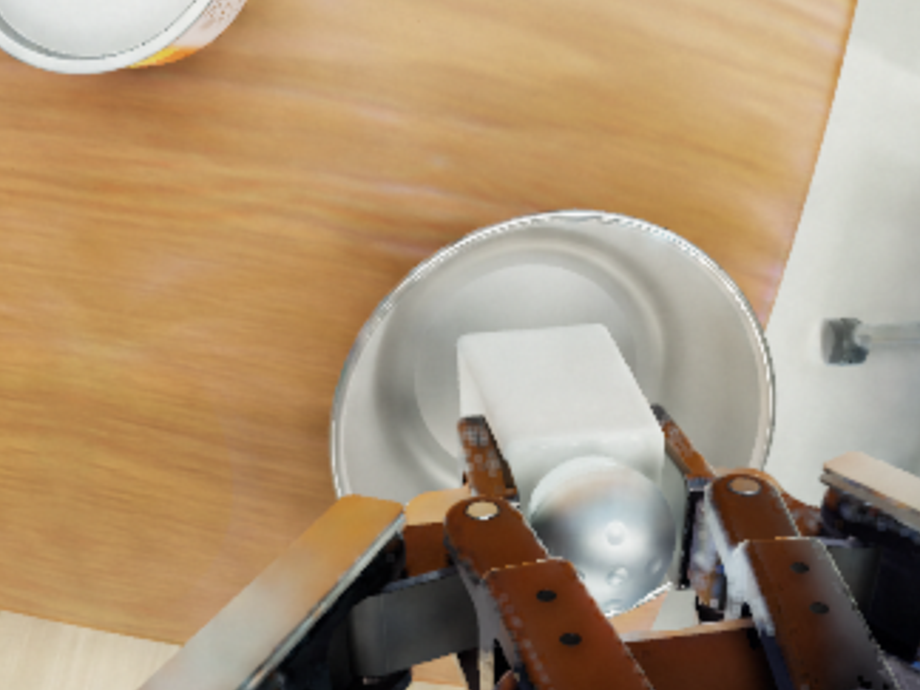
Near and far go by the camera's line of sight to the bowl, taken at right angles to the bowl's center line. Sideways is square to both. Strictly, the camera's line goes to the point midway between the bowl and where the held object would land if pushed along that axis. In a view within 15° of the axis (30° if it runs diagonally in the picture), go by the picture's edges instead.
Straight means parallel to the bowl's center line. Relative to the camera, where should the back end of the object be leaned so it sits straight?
Away from the camera
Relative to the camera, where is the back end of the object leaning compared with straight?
Toward the camera
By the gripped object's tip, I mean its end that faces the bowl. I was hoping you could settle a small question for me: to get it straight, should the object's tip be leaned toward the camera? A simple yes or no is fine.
Yes
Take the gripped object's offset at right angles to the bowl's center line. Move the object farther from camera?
Yes
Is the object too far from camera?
No
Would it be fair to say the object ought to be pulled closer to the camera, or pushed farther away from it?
pushed
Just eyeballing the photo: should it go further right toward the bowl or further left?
It should go further right.
